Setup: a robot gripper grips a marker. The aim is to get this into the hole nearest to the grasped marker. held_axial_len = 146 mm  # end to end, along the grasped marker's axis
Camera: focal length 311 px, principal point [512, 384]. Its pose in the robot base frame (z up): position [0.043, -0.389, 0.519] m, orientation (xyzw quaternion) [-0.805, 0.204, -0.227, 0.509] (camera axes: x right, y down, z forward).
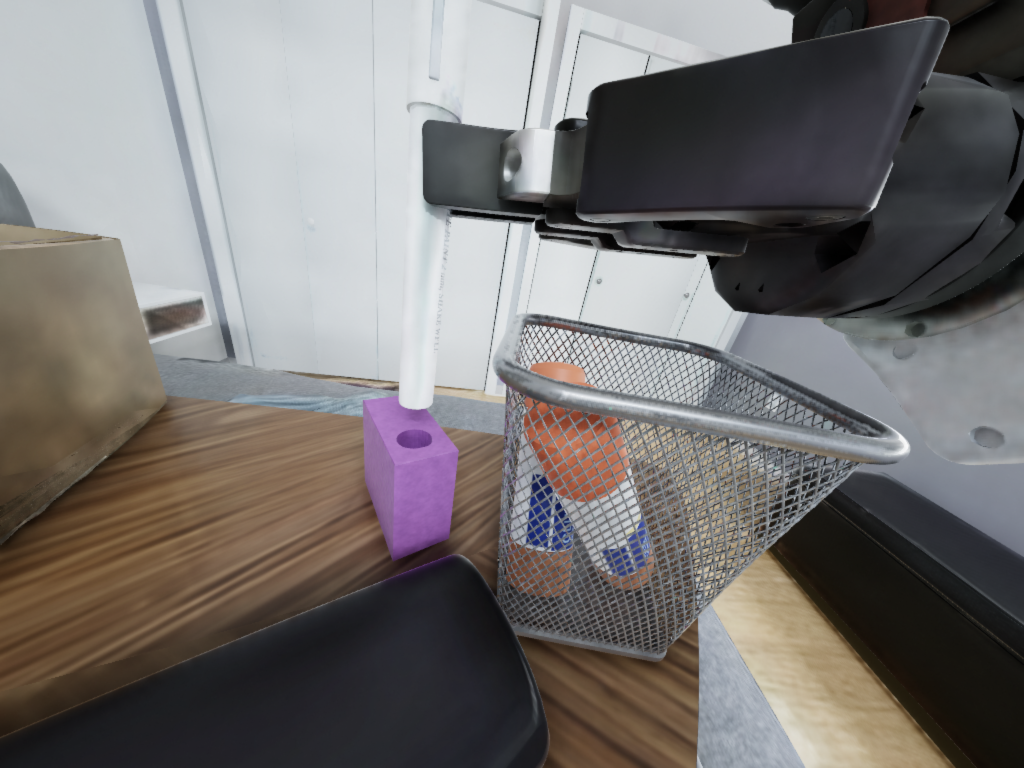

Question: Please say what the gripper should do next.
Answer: Swing the marker's top 3° nearer to the camera, pivoting on its bottom. Shift the marker 1.6 mm nearer to the camera. Then guide it straight in.

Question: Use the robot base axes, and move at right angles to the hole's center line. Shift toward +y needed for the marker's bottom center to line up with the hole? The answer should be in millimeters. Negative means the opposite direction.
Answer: -1.7

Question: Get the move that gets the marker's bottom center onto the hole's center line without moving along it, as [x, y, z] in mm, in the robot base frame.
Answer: [-0.3, -1.7, 0.0]

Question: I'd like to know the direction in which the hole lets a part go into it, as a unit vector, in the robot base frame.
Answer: [0.00, 0.00, -1.00]
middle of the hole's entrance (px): [415, 438]
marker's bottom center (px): [415, 403]
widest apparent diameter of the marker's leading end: 34 px
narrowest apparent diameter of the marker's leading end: 14 px
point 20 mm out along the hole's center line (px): [416, 397]
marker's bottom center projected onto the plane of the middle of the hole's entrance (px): [414, 436]
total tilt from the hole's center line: 3°
